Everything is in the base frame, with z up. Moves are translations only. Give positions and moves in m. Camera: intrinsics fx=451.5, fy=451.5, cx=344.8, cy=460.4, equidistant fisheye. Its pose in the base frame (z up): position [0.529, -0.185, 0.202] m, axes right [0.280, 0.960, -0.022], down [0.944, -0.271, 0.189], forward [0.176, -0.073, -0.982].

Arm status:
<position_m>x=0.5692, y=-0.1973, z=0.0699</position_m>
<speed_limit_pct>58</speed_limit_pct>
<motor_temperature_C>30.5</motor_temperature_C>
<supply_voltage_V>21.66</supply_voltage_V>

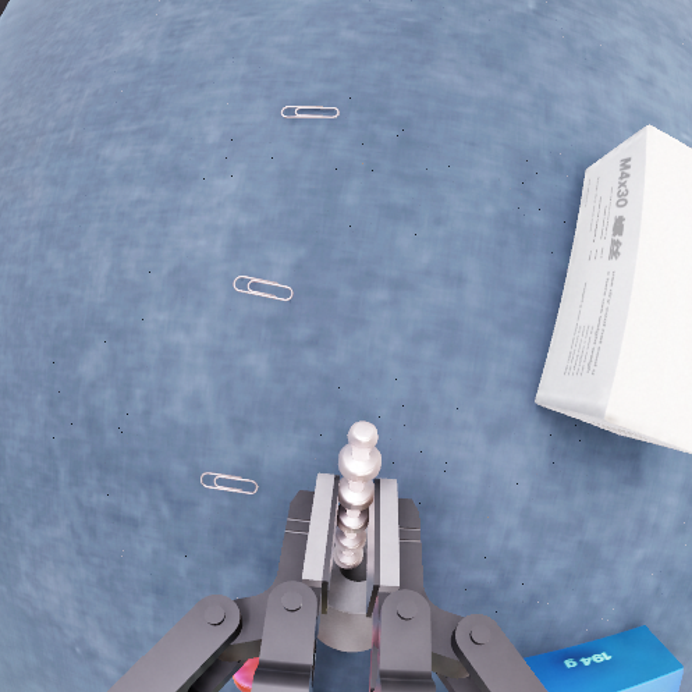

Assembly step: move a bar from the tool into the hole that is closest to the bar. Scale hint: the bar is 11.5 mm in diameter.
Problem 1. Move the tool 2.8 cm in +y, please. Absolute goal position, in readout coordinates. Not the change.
x=0.5692, y=-0.1693, z=0.0699

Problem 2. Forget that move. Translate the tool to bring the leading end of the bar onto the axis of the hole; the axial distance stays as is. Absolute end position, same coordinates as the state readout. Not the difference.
x=0.5715, y=-0.1937, z=0.0714
